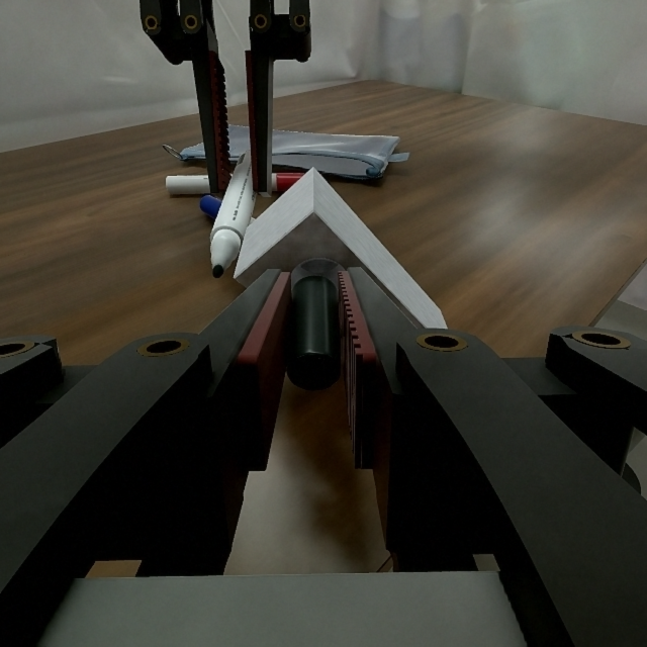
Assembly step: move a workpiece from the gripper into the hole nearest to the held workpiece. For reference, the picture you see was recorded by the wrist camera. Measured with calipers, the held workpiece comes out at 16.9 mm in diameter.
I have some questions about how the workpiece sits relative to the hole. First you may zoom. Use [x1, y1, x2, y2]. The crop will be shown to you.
[220, 240, 420, 440]
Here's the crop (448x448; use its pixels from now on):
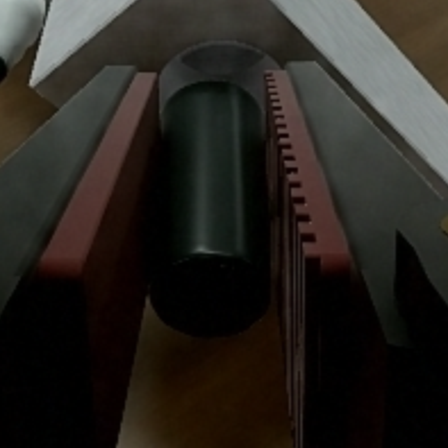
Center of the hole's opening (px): (222, 98)
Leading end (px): (212, 125)
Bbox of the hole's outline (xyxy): [154, 40, 288, 150]
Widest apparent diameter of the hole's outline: 134 px
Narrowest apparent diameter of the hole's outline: 109 px
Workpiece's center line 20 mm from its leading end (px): (211, 207)
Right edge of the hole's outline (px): (289, 97)
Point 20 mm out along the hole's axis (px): (224, 180)
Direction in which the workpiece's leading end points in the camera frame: [-0.01, -0.63, 0.78]
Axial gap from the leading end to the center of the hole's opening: 0.0040 m
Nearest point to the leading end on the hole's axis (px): (222, 113)
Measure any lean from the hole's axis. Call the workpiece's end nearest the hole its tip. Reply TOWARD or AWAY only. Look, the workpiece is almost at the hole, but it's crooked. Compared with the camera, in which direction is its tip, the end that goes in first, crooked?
AWAY
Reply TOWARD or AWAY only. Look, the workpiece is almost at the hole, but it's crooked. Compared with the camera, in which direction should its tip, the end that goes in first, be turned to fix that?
TOWARD
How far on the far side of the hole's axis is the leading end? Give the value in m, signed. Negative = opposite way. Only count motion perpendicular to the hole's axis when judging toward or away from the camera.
0.0023
